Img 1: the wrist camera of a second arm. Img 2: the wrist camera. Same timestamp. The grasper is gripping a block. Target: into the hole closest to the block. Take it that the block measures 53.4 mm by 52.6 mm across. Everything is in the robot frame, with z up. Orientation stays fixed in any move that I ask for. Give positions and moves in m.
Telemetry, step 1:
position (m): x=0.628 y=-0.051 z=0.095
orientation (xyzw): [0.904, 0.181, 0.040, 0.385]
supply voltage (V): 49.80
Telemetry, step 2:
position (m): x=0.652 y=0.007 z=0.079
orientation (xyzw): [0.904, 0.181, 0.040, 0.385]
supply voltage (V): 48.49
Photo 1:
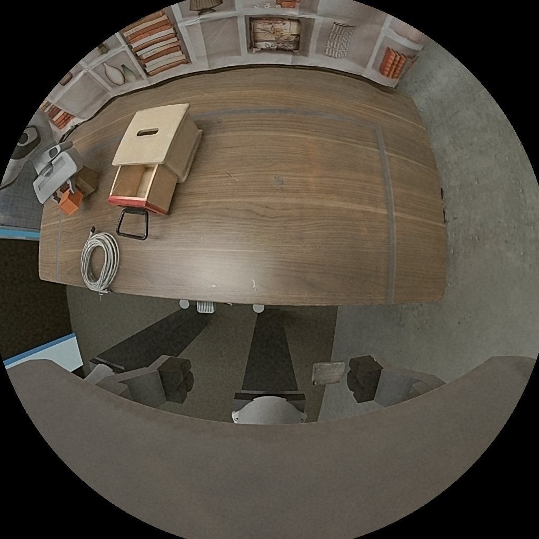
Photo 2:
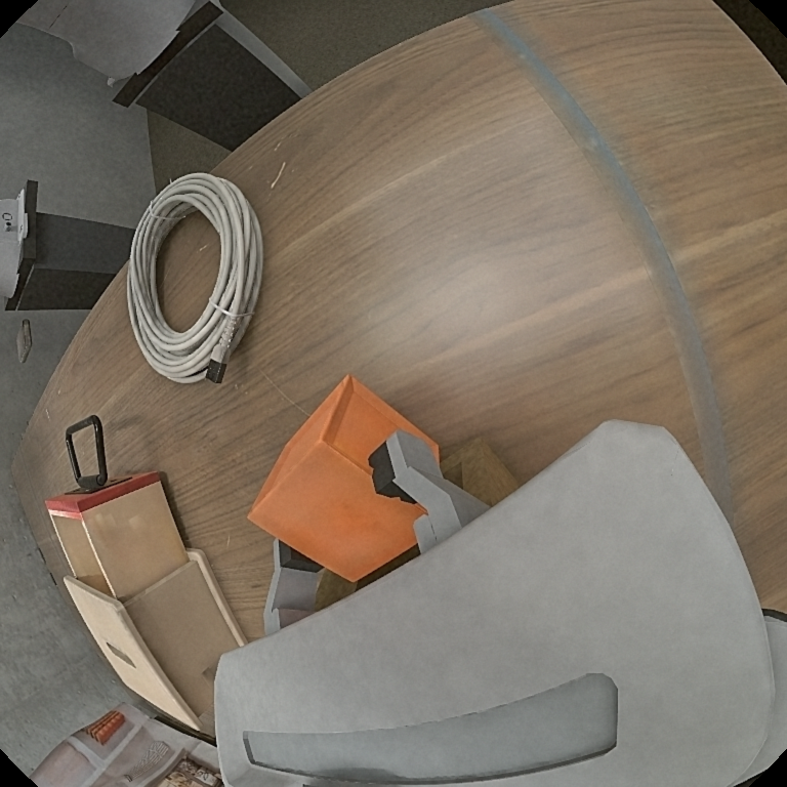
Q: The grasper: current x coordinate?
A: 0.652

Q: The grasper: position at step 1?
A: x=0.628 y=-0.051 z=0.095

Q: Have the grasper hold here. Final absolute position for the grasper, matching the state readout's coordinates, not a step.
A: x=0.652 y=0.007 z=0.079
